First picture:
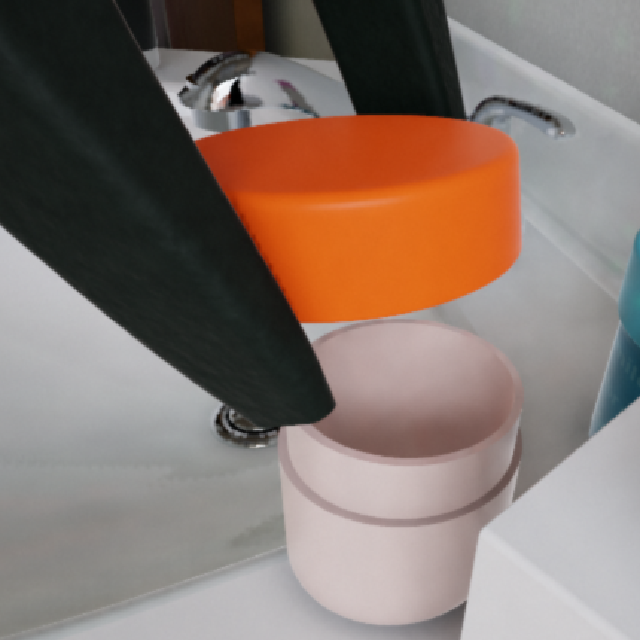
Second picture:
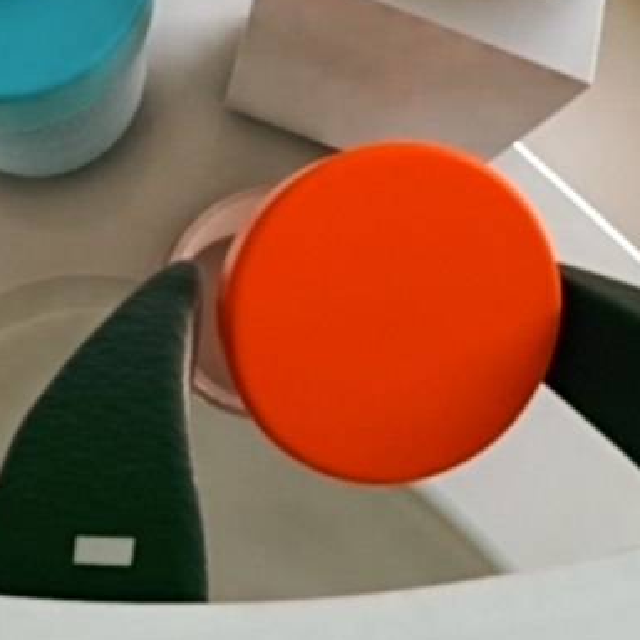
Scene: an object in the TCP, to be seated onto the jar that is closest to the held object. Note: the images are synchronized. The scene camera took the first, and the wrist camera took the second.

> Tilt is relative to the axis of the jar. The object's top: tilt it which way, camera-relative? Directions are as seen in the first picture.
Toward the camera.
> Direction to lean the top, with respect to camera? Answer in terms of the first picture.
Toward the camera.
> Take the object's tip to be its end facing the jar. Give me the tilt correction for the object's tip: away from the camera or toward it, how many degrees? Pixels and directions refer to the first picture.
Away from the camera, 6°
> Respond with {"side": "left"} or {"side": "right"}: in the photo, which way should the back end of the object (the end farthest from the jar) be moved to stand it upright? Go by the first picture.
{"side": "right"}
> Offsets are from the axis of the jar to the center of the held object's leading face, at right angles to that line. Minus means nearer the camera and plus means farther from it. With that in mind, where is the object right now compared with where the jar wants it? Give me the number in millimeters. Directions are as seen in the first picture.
-7.3 mm
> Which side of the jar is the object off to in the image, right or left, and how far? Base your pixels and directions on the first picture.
Left, 9.5 mm
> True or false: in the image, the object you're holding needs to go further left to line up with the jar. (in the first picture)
False
